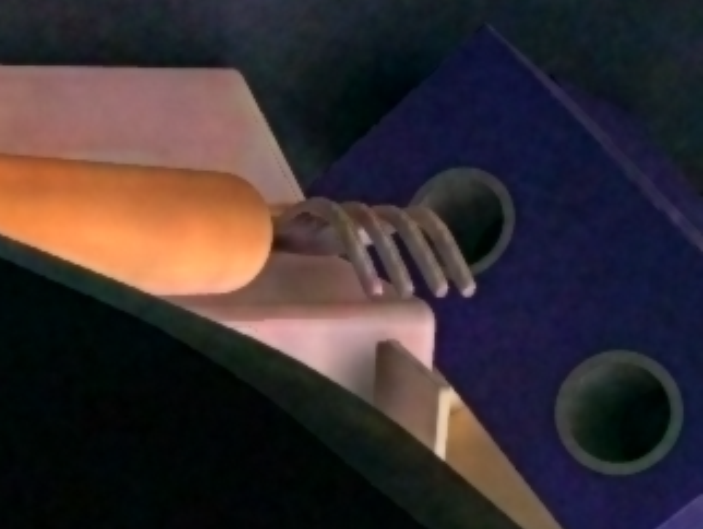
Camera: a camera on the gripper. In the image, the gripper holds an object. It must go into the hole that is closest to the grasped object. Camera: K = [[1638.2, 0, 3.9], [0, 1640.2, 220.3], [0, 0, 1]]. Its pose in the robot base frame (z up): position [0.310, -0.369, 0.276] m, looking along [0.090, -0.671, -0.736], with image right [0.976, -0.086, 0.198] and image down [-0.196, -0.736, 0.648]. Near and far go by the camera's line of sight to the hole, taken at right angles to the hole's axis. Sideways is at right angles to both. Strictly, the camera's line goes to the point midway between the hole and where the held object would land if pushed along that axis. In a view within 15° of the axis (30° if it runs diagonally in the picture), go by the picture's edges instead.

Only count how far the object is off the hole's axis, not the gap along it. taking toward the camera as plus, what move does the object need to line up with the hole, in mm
+6.5 mm
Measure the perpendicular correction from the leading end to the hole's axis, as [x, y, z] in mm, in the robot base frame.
[3.4, 0.5, 5.6]
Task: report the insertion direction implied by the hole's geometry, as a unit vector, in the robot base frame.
[0.60, -0.74, -0.30]
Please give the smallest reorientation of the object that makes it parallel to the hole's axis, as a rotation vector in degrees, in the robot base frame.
[-9, -4, -8]
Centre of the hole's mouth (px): [617, 412]
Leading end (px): [223, 232]
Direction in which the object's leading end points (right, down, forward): [0.63, 0.01, 0.78]
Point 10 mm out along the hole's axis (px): [600, 404]
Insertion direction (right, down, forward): [0.59, 0.23, 0.77]
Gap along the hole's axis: 138.0 mm
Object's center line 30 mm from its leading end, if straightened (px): [87, 170]
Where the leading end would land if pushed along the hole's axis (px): [586, 395]
